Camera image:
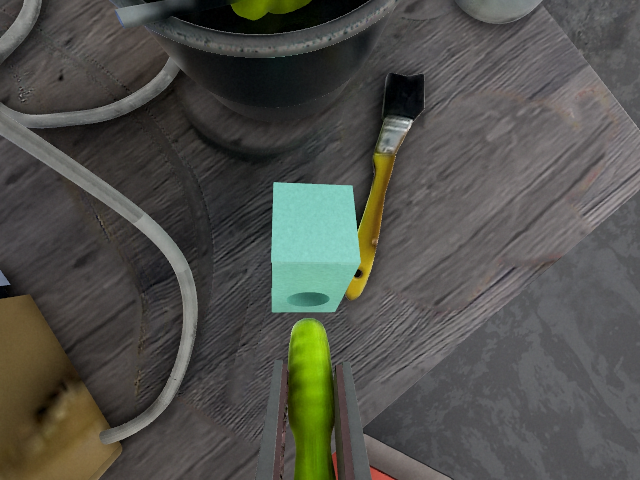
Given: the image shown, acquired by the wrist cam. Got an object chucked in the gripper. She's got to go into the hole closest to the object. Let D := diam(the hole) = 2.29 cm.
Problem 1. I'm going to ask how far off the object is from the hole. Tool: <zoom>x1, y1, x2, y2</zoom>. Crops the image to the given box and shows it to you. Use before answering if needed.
<zoom>180, 210, 450, 480</zoom>
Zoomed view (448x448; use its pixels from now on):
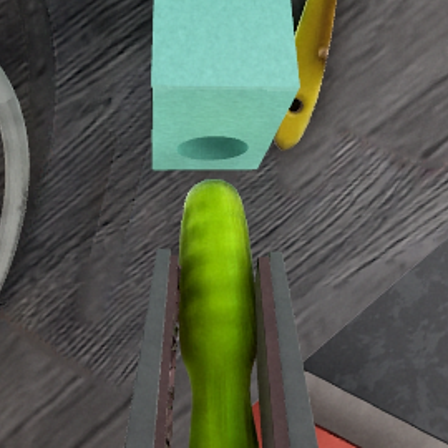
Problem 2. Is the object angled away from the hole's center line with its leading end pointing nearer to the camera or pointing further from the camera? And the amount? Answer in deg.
further, 15°
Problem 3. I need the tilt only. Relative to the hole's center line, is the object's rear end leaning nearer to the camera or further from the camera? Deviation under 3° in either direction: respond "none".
nearer
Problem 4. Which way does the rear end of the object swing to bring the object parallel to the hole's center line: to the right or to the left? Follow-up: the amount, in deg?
left, 1°
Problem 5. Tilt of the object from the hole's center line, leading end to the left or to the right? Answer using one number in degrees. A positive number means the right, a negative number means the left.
-1
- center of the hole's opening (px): [212, 148]
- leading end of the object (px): [212, 186]
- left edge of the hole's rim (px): [176, 150]
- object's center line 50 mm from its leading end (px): [219, 361]
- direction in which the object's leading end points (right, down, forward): [-0.06, -0.72, 0.69]
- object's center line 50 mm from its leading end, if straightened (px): [216, 368]
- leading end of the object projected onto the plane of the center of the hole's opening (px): [211, 152]
